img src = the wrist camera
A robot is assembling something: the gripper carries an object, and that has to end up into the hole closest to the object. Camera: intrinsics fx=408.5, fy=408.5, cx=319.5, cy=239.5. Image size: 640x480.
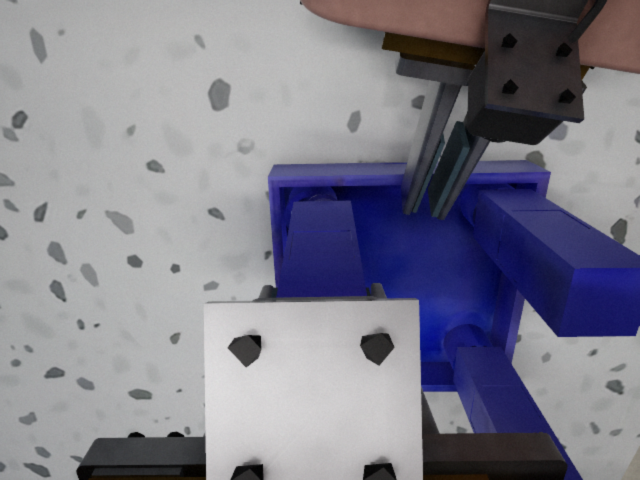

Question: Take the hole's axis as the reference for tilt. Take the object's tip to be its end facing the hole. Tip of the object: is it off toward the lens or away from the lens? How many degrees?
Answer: Toward the lens, 3°
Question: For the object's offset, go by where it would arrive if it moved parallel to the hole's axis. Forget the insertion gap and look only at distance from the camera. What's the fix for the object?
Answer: Move it away from the camera.
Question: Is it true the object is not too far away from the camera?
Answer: Yes
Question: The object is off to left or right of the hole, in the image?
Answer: Right
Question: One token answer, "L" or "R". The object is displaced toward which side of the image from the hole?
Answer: R
